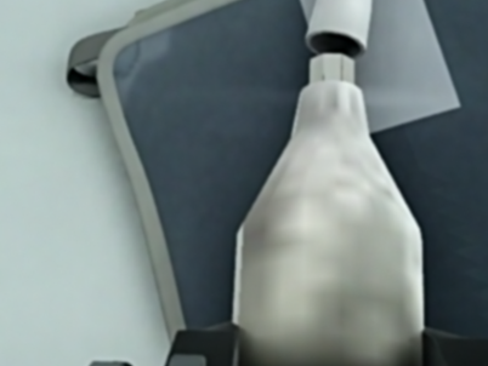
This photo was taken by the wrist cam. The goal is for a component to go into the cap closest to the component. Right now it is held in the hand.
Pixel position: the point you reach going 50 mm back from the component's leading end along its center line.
(328, 249)
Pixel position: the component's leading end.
(331, 64)
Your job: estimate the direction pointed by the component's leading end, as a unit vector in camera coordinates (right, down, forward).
[0.06, -0.92, 0.38]
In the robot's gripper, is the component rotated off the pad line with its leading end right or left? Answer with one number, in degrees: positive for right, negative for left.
+1
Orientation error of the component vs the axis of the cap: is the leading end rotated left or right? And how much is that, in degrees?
left, 10°
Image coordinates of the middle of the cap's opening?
(335, 45)
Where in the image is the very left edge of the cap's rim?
(309, 40)
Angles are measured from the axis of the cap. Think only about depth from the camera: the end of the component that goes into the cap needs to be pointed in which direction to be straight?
Toward the camera
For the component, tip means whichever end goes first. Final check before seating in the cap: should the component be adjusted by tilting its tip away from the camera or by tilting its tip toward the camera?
It should be adjusted by tilting its tip 2° toward the camera.
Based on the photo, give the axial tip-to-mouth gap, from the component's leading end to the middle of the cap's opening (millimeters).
5.0 mm
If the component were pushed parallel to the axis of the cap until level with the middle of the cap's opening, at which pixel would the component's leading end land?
(335, 47)
